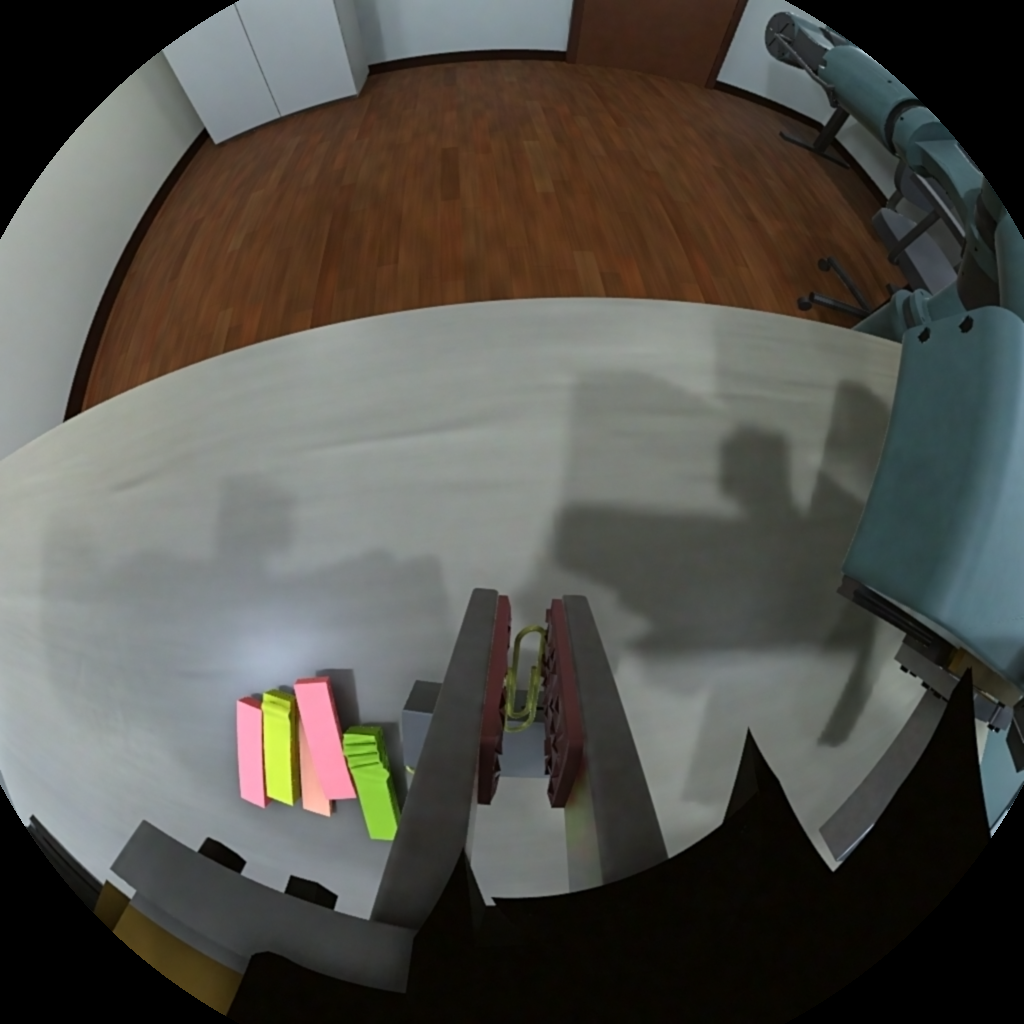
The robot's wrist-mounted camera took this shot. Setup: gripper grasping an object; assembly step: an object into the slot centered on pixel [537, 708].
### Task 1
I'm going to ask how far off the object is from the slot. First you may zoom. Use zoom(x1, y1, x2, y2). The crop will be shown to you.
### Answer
zoom(340, 610, 590, 860)
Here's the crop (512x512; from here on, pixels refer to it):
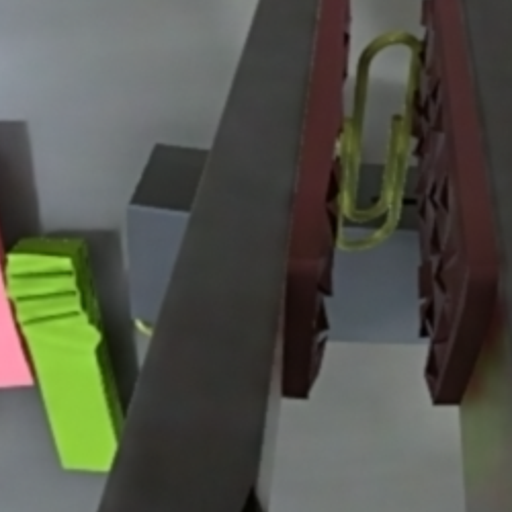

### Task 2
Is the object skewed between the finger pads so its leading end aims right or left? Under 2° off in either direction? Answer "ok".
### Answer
ok

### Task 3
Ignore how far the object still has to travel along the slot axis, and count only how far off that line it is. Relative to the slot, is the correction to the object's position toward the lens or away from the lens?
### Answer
Away from the lens

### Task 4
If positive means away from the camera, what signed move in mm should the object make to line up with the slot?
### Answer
+16.2 mm

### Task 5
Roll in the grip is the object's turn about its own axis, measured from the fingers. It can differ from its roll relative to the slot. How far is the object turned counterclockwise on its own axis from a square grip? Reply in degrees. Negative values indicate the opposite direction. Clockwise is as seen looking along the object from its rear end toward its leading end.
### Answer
+23.4

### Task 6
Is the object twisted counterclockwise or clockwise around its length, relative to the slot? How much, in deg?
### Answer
21.8° counterclockwise

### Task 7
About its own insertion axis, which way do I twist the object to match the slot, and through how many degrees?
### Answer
Clockwise, through 21.8 degrees.

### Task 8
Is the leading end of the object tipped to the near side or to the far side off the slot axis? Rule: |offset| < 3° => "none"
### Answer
far side

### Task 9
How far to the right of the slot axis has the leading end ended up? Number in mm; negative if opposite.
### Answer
-4.6

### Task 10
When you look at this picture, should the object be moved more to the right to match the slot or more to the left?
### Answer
right
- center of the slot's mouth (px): (403, 201)
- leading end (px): (362, 247)
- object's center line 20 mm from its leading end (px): (376, 130)
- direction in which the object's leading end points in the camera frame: [-0.07, 0.94, 0.32]
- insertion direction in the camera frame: [-0.08, 0.99, 0.08]
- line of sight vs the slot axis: 58.0°
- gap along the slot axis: 2.6 mm
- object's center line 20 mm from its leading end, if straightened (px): (378, 106)
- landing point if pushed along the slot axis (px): (360, 263)
